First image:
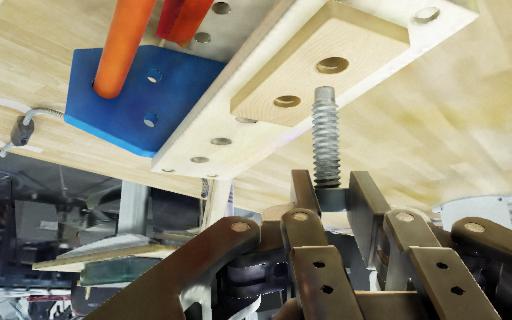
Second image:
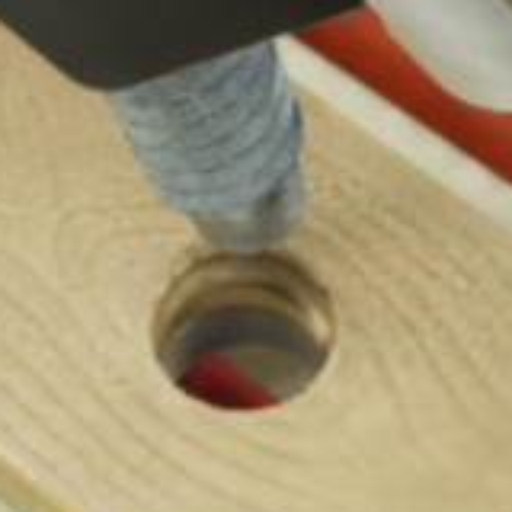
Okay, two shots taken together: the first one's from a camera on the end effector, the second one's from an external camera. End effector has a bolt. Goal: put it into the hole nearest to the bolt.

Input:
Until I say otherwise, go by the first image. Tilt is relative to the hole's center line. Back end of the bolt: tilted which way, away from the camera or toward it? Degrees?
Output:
Away from the camera, 15°

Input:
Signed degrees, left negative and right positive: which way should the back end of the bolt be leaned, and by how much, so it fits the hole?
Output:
+3°

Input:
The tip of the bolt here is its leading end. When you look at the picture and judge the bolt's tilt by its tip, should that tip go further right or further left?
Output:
The tip should go further left.

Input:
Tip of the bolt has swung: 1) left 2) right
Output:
2

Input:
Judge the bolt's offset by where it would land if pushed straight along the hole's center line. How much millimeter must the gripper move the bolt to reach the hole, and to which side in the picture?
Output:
4.2 mm to the right

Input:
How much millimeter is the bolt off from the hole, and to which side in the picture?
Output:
4.2 mm to the left

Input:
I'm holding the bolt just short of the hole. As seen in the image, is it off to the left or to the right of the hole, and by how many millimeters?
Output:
To the left, 4.2 mm
